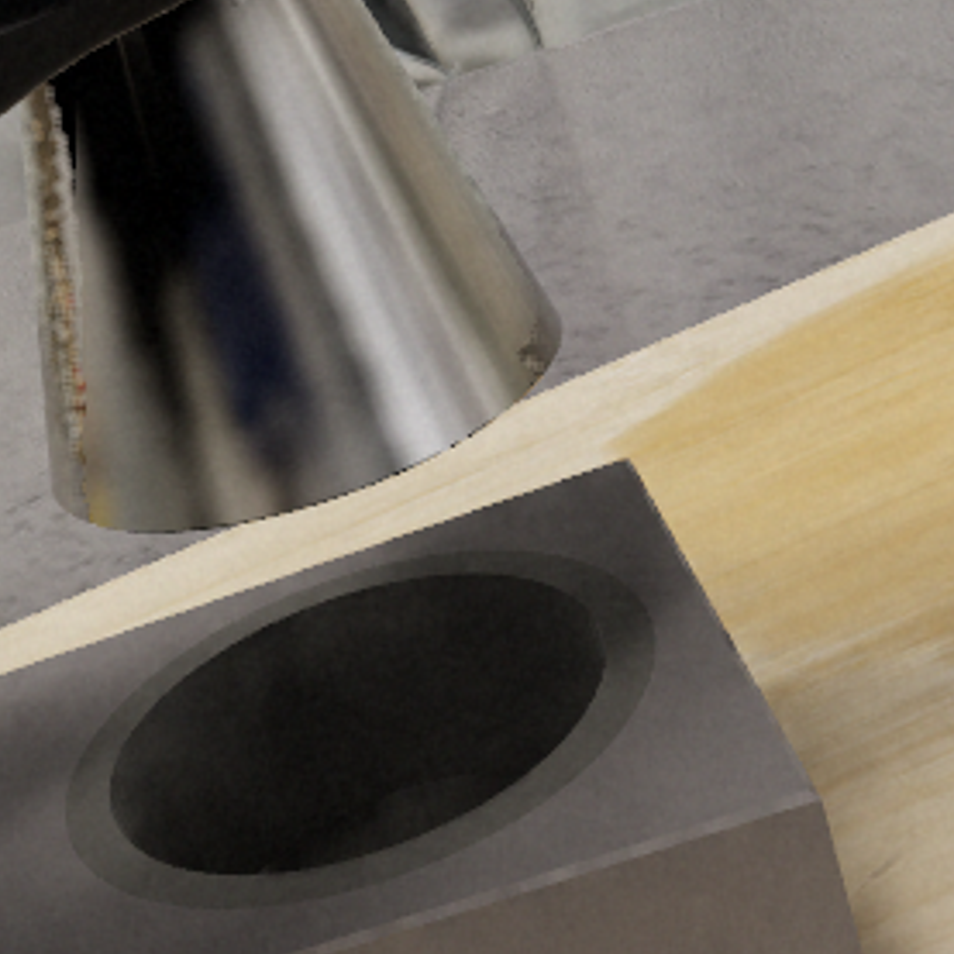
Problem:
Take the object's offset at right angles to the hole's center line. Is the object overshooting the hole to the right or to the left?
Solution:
right

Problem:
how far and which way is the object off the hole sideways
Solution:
5.2 mm right

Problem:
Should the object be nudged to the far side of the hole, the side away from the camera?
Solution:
No

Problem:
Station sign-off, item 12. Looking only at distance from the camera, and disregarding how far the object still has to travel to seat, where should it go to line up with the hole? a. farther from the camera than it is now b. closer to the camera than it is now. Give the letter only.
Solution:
b

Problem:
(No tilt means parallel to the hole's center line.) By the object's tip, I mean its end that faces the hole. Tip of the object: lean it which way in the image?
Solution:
Right

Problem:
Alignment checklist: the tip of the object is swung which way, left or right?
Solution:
left
